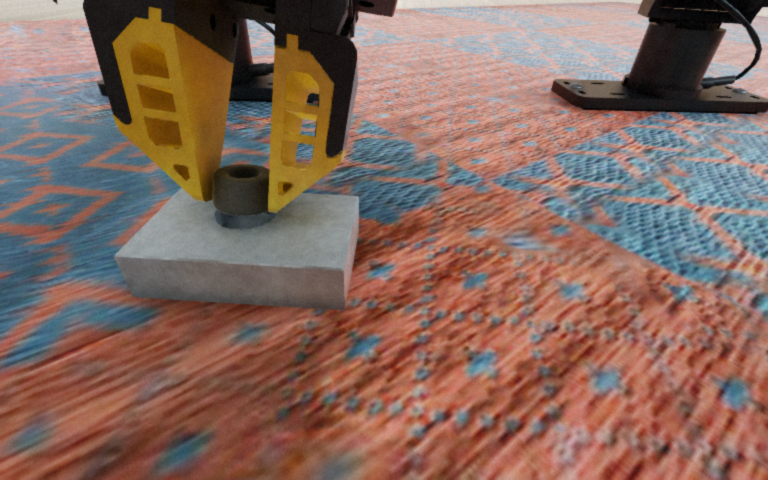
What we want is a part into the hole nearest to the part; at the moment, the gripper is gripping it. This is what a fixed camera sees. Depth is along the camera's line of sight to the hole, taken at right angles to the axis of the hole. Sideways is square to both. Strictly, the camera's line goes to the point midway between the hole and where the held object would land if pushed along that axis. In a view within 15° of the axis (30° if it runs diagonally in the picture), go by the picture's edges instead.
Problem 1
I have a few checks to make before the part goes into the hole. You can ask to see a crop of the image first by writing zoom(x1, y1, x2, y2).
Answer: zoom(180, 140, 300, 260)
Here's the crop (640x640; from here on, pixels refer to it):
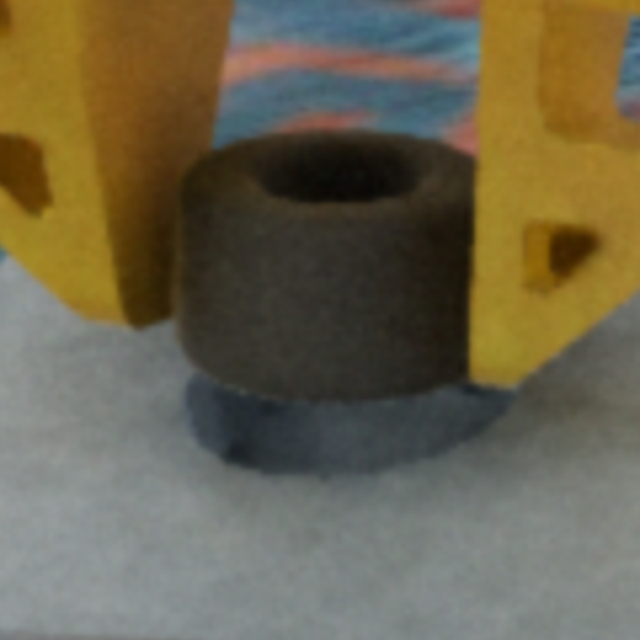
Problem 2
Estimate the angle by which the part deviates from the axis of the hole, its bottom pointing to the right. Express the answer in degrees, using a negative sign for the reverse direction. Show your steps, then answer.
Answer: Bottom at (351, 341)
10 mm back along its center line: (342, 221)
If it were straight, that would be at (329, 228)
The difference has a component of 14.4 px to the right
At about 13.8 px/mm, that's 14.4 / 13.8 = 1.0 mm
Its top leans asin(1.0 / 10) = 6° that way, so its bottom points to the left
=> -6
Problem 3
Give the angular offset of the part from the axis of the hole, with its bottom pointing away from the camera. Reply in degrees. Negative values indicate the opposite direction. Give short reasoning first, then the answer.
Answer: If it were straight, the part would be seen about 60° from end-on
It's seen about 66° from end-on
Its top leans 66 - 60 = 6° further from the camera, so its bottom points nearer to the camera
=> -6
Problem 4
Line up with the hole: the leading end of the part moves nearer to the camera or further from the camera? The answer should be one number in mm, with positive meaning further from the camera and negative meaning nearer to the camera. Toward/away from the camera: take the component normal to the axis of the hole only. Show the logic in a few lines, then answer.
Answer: Bottom at (351, 341), hole at (356, 383)
Gap along the axis ≈ 3.8 mm
Pushed straight in, it lands at (360, 382)
Its miss has a component of 0.9 px further from the camera
Scale that way ≈ 6.45 px/mm
Offset = 0.9 / 6.45 = 0.1 mm
=> -0.1
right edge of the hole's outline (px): (524, 357)
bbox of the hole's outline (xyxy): [181, 301, 523, 477]
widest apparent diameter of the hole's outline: 345 px
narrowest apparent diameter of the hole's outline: 169 px
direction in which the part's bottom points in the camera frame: [-0.10, 0.87, 0.48]
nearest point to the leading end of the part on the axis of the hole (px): (347, 342)
